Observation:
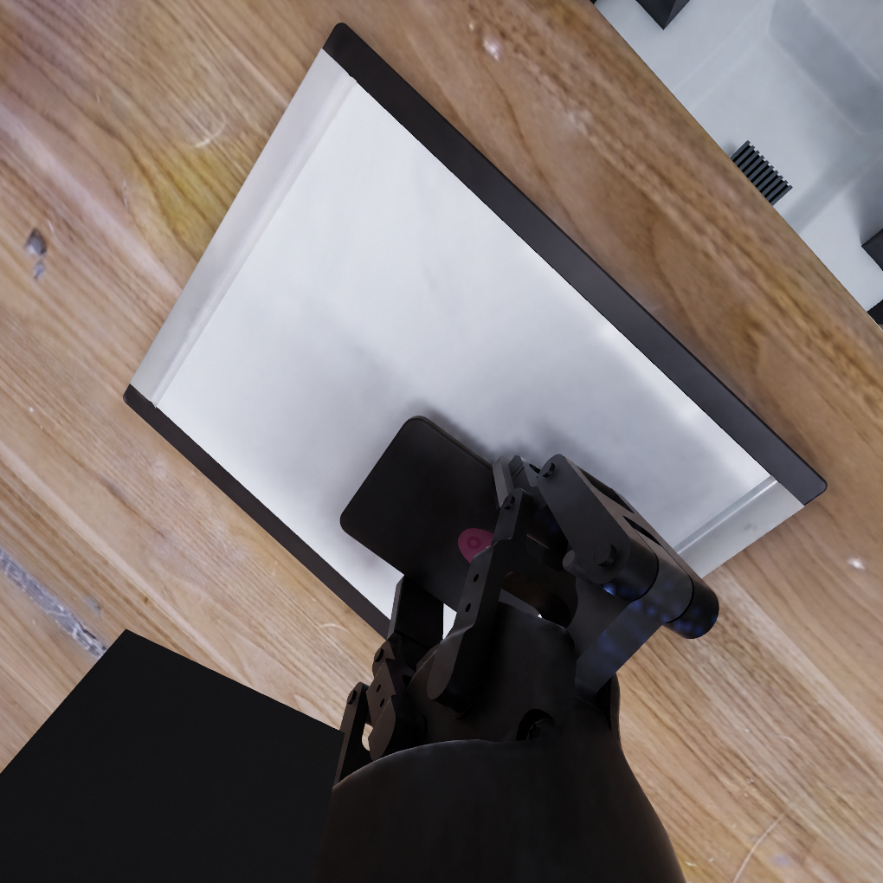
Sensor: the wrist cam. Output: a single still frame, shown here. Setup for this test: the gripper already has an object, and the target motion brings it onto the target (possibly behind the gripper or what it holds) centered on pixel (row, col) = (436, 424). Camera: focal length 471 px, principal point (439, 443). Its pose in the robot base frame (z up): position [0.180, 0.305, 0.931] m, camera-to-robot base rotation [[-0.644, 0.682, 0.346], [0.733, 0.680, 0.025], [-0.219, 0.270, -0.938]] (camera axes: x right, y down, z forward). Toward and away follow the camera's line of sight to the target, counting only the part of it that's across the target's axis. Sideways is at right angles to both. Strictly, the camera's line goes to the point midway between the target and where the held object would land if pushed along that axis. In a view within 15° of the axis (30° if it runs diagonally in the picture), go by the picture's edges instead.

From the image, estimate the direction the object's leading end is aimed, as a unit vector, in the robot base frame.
[0.02, -0.03, -1.00]

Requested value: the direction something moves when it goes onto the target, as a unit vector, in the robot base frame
[0.00, 0.00, -1.00]

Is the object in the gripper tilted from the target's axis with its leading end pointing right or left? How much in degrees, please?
2° left

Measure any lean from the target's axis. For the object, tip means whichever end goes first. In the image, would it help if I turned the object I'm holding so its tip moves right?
Yes

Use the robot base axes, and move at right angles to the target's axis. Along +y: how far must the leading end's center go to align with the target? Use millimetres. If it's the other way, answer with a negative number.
-41.6

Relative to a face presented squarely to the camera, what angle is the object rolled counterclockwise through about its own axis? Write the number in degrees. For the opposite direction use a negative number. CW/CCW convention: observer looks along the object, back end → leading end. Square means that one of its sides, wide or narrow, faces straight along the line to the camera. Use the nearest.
-21

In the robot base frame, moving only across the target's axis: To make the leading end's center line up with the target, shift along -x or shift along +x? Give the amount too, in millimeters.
9.4 mm -x

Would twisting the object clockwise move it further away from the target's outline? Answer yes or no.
No

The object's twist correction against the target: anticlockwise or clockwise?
The twist correction is clockwise.

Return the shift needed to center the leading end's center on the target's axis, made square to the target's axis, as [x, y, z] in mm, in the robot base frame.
[-9.4, -41.6, 0.0]

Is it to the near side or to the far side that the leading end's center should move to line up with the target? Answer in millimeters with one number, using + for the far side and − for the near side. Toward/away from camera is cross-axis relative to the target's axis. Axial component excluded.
-17.9

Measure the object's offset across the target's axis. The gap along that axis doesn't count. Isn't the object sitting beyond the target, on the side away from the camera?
Yes
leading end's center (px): (463, 530)
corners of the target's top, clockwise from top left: (338, 14), (834, 487), (483, 731), (118, 398)
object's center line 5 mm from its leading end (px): (462, 535)
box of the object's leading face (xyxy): [338, 408, 601, 640]
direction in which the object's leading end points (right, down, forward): [0.18, -0.28, 0.94]
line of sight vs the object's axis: 28°
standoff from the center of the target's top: 27.6 mm
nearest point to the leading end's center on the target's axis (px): (408, 452)
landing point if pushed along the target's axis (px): (473, 506)
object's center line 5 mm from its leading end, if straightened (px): (461, 535)
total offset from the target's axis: 42.7 mm
